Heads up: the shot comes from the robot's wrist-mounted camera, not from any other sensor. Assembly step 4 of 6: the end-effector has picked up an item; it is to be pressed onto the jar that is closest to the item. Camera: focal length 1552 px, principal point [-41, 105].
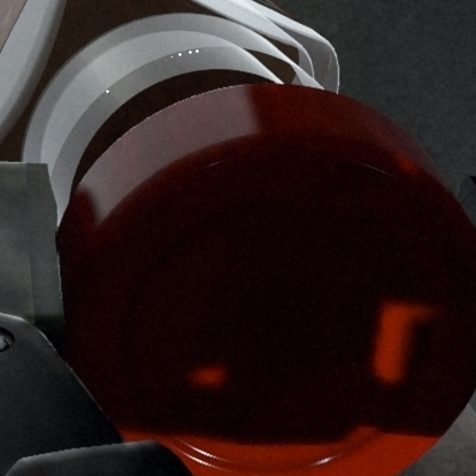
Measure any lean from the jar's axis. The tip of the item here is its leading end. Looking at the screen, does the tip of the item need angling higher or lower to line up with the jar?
Lower
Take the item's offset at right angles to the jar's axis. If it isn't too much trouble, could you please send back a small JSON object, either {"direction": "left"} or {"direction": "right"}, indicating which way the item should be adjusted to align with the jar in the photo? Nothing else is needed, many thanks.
{"direction": "left"}
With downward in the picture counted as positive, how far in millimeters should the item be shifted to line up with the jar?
-1.7 mm
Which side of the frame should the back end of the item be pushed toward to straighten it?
Right
